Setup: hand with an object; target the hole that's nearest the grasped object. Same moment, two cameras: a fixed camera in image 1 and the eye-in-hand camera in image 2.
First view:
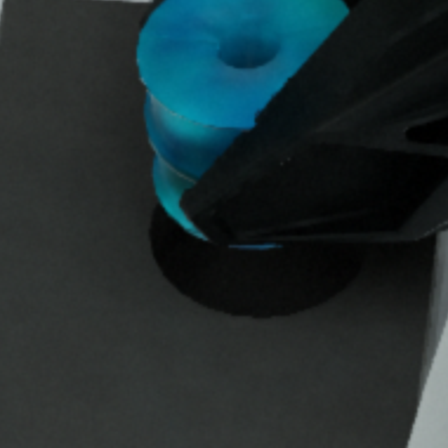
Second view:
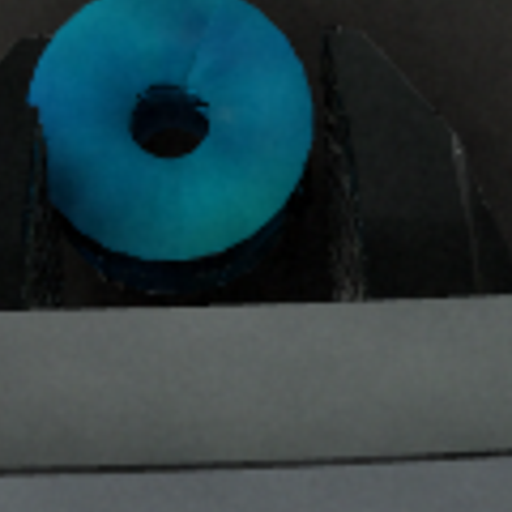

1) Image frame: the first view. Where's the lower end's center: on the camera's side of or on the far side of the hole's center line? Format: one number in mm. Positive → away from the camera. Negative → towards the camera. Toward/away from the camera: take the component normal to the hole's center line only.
-0.1
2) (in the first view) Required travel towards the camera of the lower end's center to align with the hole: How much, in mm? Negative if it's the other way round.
-0.1
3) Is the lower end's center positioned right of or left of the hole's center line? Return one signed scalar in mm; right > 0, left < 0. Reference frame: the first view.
0.1
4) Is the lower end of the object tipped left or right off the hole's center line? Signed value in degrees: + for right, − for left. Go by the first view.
4
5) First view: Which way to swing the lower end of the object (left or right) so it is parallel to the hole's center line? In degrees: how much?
left, 4°
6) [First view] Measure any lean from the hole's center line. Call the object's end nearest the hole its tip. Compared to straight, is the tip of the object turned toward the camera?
Yes
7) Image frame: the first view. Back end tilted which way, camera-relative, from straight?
Away from the camera.
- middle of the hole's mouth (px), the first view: x=260, y=232
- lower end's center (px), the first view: x=261, y=169
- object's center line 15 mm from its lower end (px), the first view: x=248, y=56
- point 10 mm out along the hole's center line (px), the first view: x=260, y=162
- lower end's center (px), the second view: x=173, y=165
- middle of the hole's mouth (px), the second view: x=183, y=179
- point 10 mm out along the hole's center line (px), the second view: x=174, y=162
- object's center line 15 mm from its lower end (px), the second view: x=169, y=121
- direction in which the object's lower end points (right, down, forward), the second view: [-0.02, 0.31, 0.95]
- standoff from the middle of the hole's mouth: 9.2 mm
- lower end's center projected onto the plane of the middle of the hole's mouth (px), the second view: x=182, y=180
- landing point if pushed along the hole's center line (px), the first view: x=261, y=232
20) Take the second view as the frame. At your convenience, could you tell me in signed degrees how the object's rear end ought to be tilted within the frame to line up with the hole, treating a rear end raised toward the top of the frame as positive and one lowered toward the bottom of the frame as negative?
-4°
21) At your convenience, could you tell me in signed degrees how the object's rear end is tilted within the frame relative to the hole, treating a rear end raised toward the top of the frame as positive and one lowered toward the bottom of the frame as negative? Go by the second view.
+4°
